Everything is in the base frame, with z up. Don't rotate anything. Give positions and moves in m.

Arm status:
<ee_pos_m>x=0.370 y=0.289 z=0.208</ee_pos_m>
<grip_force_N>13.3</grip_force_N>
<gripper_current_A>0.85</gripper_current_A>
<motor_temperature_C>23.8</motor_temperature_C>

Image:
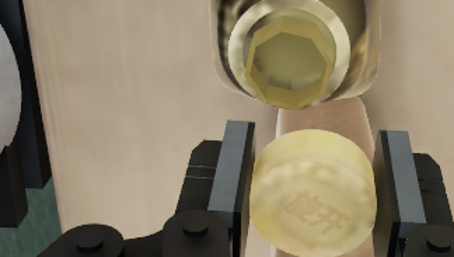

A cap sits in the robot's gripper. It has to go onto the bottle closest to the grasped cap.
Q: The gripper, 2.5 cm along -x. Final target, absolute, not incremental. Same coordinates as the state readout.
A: x=0.345 y=0.289 z=0.208
